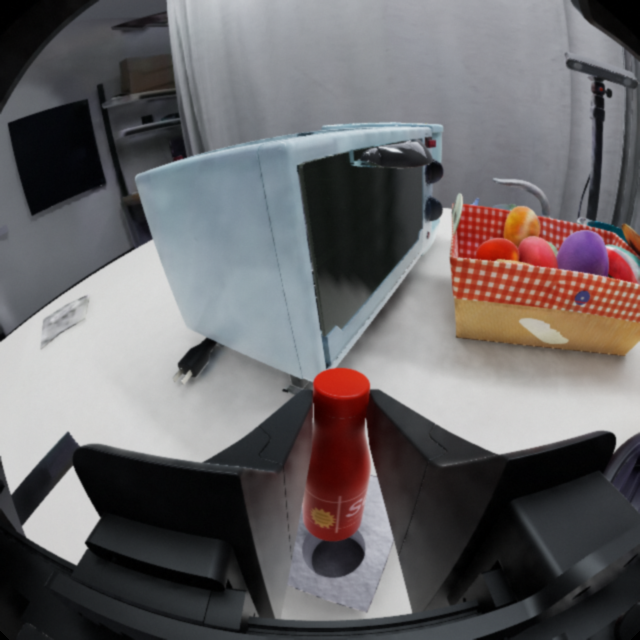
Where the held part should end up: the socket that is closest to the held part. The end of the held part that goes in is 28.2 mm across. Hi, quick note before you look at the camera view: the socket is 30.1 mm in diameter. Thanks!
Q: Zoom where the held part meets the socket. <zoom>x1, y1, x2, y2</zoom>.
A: <zoom>150, 370, 420, 640</zoom>
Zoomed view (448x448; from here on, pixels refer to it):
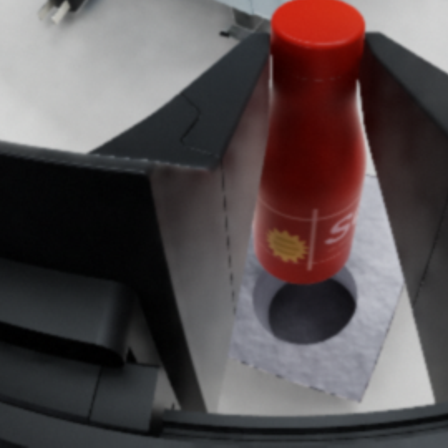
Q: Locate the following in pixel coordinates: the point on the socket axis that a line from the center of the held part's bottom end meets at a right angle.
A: (303, 293)
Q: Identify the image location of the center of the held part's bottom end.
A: (302, 247)
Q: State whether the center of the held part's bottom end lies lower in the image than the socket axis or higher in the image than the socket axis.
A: higher
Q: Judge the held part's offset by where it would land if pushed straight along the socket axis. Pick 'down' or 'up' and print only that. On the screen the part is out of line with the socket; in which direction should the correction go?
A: down
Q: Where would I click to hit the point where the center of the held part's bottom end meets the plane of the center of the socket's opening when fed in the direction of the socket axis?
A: (303, 252)
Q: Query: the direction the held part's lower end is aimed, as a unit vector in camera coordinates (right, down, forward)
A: [-0.02, 0.94, 0.34]
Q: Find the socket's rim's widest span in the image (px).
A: 105 px
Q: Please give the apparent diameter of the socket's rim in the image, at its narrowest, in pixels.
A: 93 px
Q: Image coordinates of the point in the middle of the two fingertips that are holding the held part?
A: (309, 55)
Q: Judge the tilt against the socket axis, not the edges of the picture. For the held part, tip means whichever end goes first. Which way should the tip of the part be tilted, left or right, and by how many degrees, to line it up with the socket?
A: Right, 7.4 degrees
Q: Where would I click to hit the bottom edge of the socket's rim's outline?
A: (305, 344)
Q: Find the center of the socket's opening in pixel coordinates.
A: (304, 296)
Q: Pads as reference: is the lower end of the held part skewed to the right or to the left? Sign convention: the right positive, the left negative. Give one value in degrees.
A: -0.2
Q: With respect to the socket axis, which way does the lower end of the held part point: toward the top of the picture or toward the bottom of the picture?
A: down
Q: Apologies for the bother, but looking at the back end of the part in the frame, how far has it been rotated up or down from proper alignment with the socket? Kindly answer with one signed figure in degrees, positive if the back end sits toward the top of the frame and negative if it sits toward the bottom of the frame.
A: +15.5°
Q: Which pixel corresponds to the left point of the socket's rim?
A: (252, 297)
